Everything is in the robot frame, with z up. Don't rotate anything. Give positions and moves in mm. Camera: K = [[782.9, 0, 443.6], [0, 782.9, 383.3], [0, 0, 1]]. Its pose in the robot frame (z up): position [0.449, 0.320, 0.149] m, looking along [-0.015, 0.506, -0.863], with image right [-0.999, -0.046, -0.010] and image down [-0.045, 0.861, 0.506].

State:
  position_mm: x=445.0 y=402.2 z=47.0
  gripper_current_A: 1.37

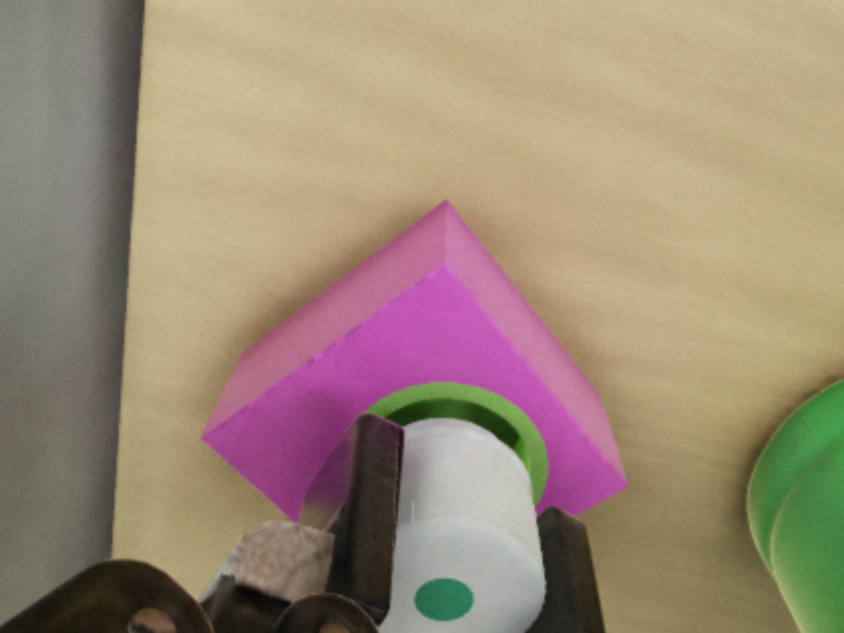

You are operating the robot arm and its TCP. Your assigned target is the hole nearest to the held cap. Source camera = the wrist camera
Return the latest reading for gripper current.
1.37 A
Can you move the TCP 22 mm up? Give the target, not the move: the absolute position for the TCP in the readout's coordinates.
x=445.0 y=402.2 z=69.0
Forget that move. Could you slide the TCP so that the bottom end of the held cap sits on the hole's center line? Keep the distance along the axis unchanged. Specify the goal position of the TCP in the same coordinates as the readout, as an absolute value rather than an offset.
x=444.5 y=404.5 z=47.0
